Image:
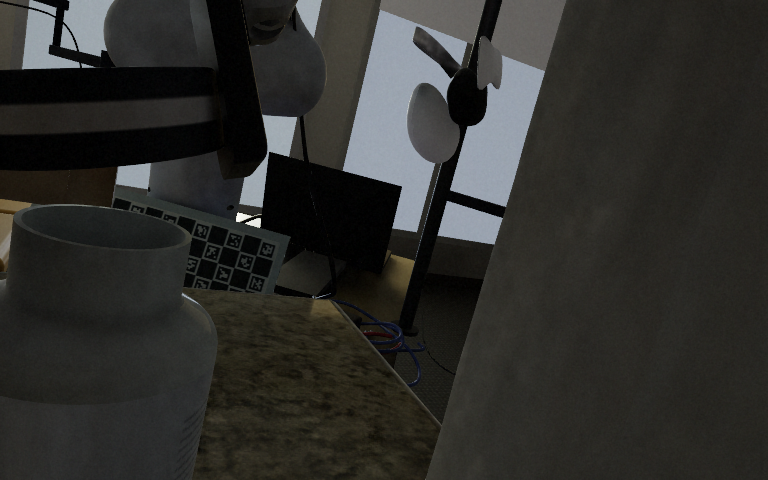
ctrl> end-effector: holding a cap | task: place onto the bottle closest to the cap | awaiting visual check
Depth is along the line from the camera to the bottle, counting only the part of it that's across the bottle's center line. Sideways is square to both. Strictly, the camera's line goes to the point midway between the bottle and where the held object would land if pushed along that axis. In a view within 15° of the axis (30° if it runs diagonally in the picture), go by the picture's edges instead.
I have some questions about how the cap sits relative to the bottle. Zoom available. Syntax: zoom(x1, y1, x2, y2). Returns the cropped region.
zoom(0, 0, 390, 390)
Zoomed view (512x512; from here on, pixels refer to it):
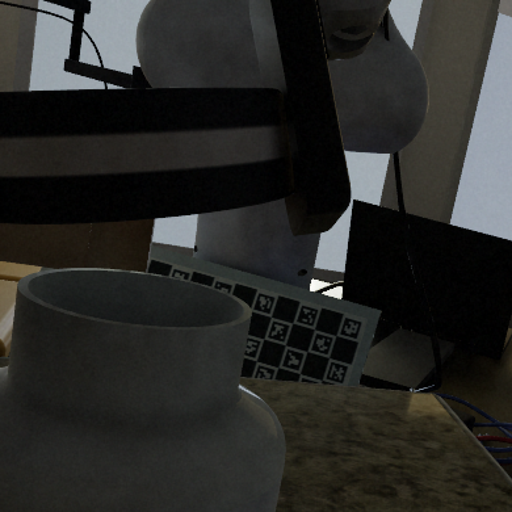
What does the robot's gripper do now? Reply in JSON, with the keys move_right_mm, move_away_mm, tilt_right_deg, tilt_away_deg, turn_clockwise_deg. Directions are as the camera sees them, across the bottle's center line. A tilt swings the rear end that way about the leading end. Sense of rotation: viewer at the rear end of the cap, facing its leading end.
{"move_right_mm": 1.0, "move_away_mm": 6.5, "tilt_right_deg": 17, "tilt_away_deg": -1, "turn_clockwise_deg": 0}
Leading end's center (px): (149, 200)
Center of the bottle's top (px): (143, 296)
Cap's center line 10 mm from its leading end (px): (136, 126)
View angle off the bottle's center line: 75°
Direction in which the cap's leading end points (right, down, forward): [0.03, 0.95, 0.30]
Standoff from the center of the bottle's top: 15.6 mm
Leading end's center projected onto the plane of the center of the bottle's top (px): (134, 307)
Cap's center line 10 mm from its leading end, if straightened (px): (160, 128)
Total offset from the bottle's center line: 6.6 mm
